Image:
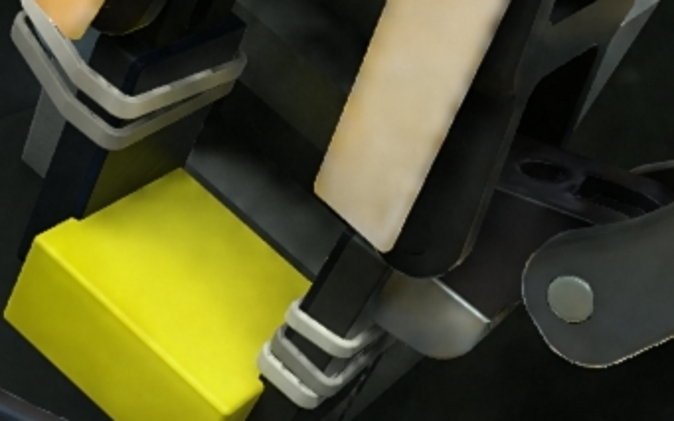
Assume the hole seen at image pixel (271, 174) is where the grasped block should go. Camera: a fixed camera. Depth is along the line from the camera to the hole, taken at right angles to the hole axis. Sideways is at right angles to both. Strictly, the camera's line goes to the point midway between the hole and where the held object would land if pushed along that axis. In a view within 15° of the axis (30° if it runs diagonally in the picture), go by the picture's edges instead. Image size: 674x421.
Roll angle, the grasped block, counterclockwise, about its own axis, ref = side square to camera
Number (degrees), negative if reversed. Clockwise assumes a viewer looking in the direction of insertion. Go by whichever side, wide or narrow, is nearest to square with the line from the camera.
21.7

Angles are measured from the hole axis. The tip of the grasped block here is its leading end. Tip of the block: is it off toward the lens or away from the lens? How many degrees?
Away from the lens, 5.0°

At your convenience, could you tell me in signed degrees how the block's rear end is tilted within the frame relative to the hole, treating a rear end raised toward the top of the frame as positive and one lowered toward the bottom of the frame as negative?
+1.9°

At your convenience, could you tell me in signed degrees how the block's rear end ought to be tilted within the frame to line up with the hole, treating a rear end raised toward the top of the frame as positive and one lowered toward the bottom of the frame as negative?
-1.9°

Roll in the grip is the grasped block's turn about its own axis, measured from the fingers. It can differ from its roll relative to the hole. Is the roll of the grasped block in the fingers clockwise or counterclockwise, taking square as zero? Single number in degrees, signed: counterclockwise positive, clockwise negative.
-2.2

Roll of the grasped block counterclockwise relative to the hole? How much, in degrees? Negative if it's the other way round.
-0.4

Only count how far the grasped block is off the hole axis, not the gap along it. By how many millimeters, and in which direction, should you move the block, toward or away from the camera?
8.0 mm away from the camera

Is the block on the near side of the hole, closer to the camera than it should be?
Yes

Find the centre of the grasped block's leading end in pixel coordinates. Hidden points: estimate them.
(244, 277)

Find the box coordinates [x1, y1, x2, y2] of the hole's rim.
[164, 47, 389, 296]

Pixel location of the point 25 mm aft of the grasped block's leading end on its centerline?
(121, 352)

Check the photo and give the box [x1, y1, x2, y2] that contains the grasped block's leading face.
[141, 161, 355, 389]

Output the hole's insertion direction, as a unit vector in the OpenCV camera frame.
[0.51, -0.42, 0.75]

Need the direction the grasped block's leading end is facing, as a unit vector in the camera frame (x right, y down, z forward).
[0.47, -0.37, 0.80]

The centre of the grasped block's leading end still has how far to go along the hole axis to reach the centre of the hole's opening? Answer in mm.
22.6 mm

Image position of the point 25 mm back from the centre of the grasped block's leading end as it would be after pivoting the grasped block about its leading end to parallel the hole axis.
(116, 363)

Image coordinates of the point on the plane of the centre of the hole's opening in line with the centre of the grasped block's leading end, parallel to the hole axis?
(340, 212)
